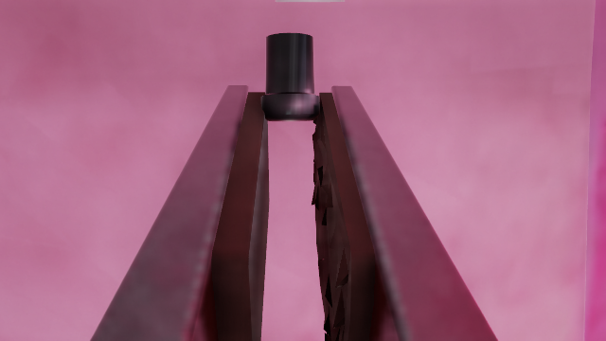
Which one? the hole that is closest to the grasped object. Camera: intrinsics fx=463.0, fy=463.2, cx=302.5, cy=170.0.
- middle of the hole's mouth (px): (310, 1)
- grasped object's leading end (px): (289, 38)
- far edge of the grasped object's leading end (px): (290, 43)
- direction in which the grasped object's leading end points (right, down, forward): [-0.01, -1.00, -0.06]
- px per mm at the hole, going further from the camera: 0.2
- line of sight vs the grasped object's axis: 78 degrees
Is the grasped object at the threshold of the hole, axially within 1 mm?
no
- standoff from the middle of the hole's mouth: 5 mm
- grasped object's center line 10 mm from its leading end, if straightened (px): (290, 105)
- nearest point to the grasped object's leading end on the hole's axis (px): (309, 39)
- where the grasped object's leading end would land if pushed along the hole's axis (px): (288, 1)
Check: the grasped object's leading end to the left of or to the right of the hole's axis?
left
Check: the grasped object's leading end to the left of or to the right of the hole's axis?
left
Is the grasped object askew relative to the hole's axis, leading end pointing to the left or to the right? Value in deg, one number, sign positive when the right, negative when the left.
0
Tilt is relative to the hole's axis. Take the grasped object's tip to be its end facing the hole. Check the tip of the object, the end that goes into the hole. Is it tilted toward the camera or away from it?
Away from it
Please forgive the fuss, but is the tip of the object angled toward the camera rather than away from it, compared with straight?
No
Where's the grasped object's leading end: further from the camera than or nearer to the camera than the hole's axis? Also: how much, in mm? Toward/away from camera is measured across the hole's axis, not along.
Can't tell exactly from this view: probably between 1 mm nearer and 24 mm further. I'd look again from closer, or from another side.
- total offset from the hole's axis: 4 mm
